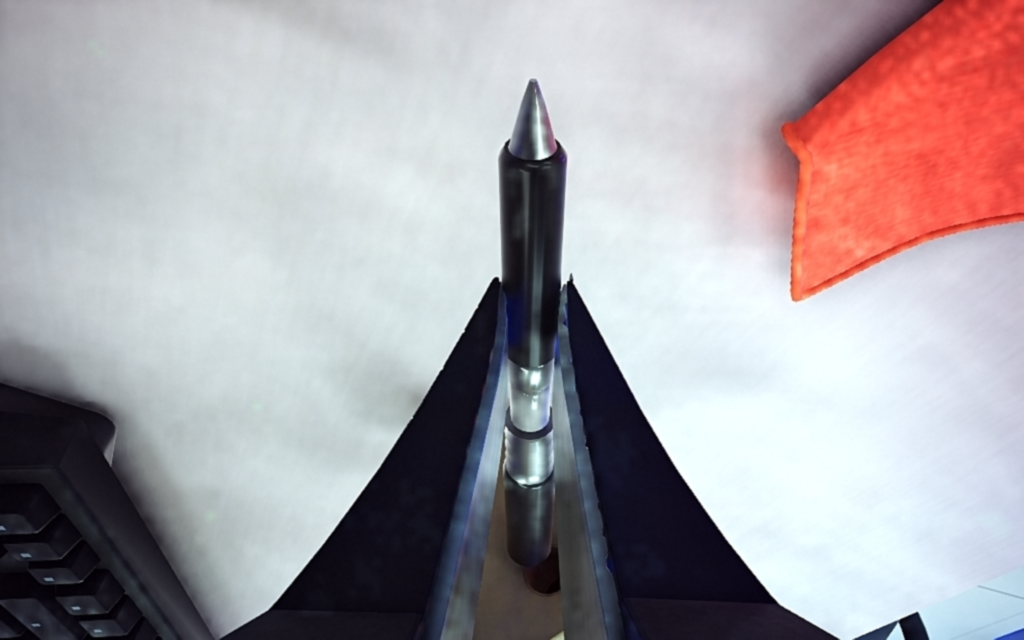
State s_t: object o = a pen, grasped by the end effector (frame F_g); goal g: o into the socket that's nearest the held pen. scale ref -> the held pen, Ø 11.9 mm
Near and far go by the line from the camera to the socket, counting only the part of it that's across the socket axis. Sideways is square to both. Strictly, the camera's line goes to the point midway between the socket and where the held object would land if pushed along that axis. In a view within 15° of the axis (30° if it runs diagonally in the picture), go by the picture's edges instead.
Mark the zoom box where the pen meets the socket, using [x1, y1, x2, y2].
[410, 440, 610, 640]
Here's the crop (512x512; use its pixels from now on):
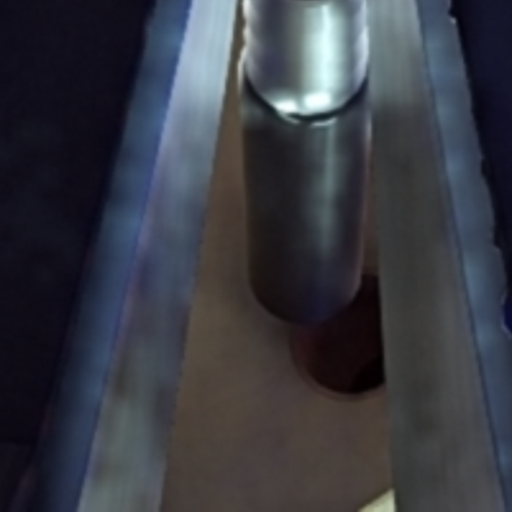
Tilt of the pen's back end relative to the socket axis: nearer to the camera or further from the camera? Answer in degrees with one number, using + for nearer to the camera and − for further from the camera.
8
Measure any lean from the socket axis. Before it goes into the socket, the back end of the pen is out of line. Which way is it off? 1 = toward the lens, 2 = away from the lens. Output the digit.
1
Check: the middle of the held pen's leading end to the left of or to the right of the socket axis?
Left
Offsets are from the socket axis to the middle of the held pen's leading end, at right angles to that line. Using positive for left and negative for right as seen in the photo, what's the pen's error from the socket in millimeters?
+1.4 mm
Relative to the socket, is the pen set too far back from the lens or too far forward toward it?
Too far back from the lens, 7.7 mm.
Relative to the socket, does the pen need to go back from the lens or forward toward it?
Forward toward the lens, 7.7 mm.
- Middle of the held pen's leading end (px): [304, 274]
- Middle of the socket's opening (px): [355, 332]
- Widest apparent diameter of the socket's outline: 124 px
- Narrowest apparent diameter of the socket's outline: 113 px
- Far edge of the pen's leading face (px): [277, 227]
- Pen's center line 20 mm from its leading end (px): [305, 177]
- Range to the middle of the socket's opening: 18.6 cm
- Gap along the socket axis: 1.6 mm
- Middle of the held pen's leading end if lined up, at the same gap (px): [351, 325]
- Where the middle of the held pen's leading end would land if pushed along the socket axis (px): [308, 281]
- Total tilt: 16 degrees
